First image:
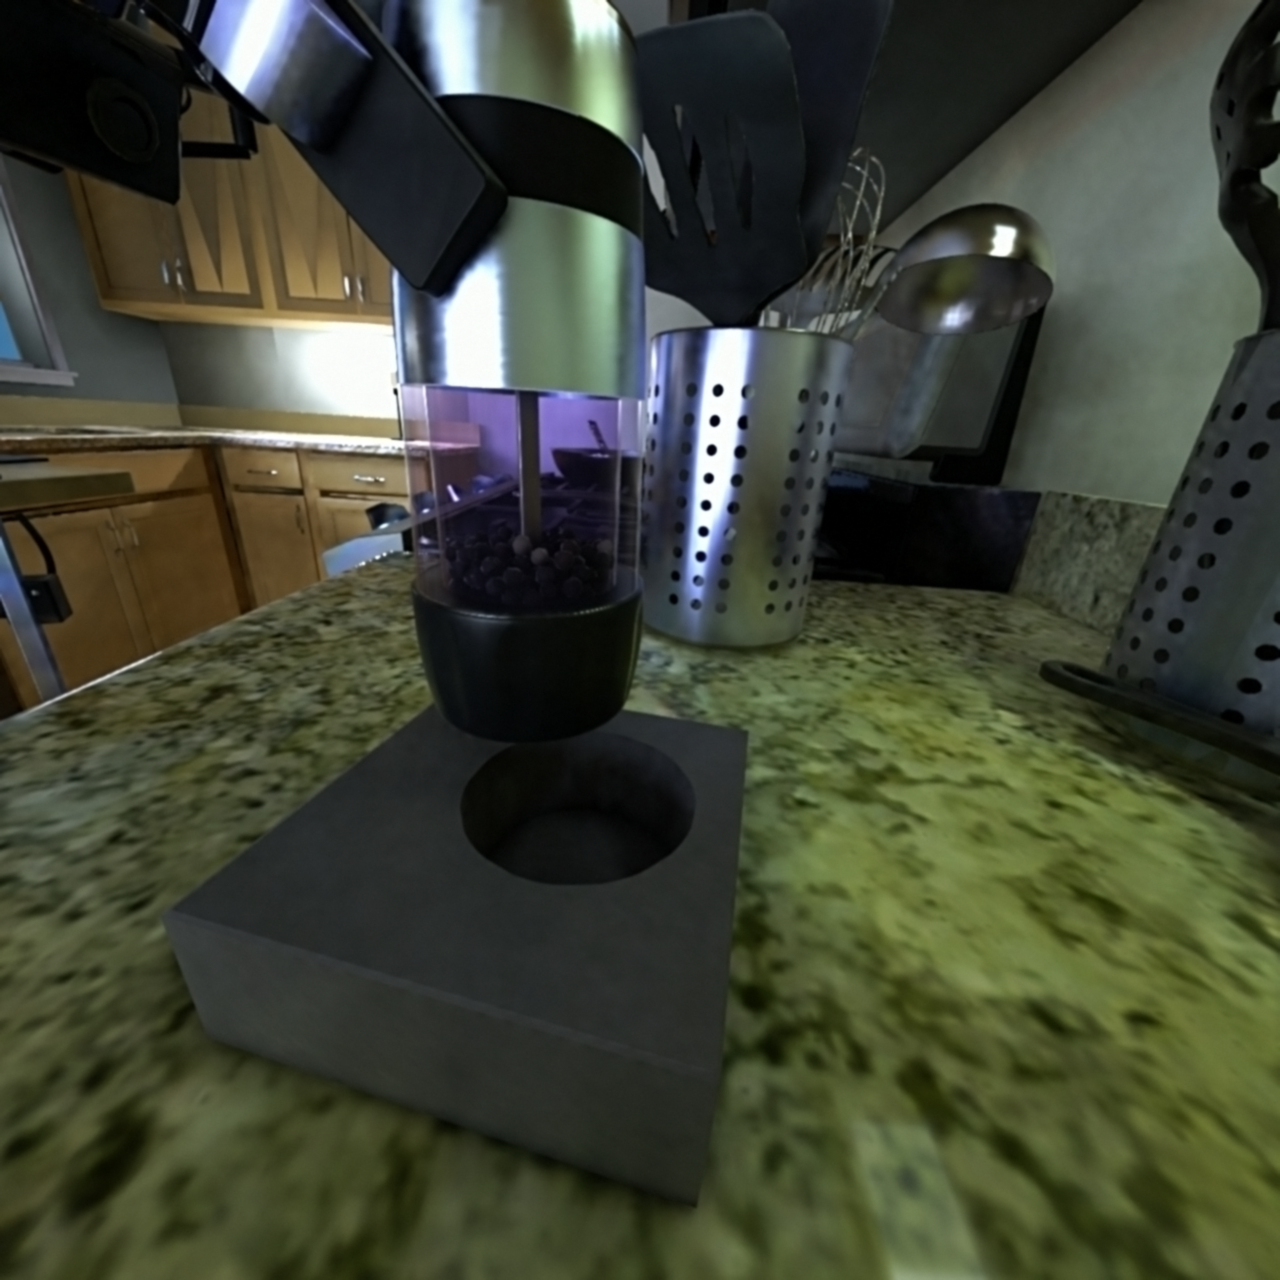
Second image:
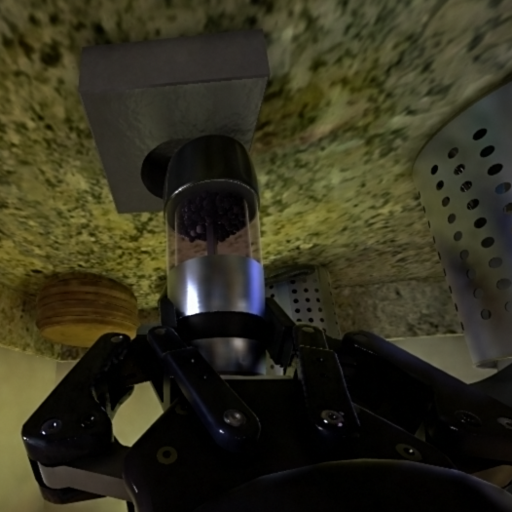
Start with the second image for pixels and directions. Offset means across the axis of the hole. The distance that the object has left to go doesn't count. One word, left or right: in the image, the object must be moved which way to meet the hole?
left

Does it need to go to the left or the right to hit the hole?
left

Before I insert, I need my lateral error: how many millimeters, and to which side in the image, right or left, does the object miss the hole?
19 mm, right

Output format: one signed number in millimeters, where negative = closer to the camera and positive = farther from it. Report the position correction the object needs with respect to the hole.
19

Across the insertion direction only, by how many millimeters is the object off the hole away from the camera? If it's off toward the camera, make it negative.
-19 mm

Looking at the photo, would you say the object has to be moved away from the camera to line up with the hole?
Yes
